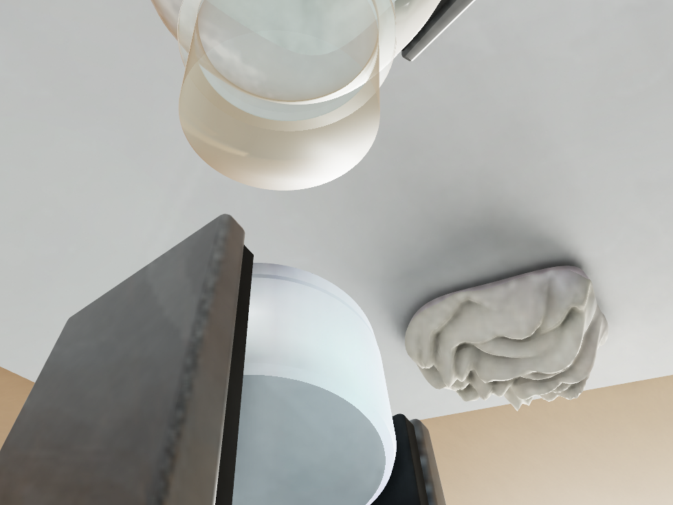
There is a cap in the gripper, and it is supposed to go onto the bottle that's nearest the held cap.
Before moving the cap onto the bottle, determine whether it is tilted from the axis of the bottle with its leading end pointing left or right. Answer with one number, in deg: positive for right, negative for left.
-3
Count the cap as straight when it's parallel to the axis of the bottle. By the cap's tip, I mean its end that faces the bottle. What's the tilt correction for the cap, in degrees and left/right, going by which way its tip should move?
3° right
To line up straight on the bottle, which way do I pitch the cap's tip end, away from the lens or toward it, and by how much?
Toward the lens, 20°
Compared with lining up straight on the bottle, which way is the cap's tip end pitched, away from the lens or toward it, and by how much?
Away from the lens, 20°
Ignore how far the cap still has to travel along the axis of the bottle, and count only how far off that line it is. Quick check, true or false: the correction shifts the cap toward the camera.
True
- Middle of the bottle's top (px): (278, 121)
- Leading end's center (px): (256, 361)
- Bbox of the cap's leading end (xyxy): [137, 262, 376, 440]
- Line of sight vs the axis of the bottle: 41°
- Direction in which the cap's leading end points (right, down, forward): [0.02, -0.61, 0.79]
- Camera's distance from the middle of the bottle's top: 10.7 cm
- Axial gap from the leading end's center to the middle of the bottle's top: 0.0355 m
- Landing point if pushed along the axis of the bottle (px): (273, 192)
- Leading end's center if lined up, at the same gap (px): (259, 303)
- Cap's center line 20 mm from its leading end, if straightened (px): (244, 489)
